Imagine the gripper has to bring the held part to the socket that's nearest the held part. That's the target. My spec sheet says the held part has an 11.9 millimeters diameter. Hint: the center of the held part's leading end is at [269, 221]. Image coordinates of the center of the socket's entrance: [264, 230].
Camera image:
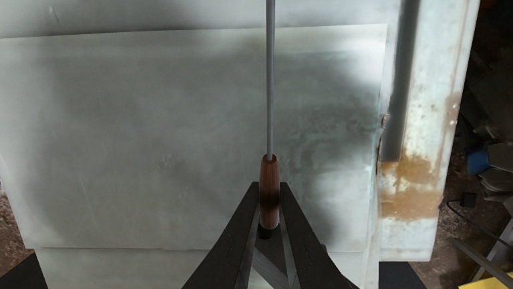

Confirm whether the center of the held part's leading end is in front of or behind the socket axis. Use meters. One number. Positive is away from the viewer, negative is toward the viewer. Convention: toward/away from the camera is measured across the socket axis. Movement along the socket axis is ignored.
0.0000
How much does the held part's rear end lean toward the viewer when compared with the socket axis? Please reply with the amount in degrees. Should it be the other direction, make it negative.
7
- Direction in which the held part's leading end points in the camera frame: [0.04, 0.63, 0.77]
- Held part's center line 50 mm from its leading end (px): [269, 182]
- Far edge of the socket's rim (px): [264, 222]
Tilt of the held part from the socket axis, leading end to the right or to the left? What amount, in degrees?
0°
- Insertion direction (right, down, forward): [0.04, 0.72, 0.69]
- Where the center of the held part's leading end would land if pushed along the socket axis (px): [269, 230]
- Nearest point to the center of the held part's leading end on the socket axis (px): [264, 221]
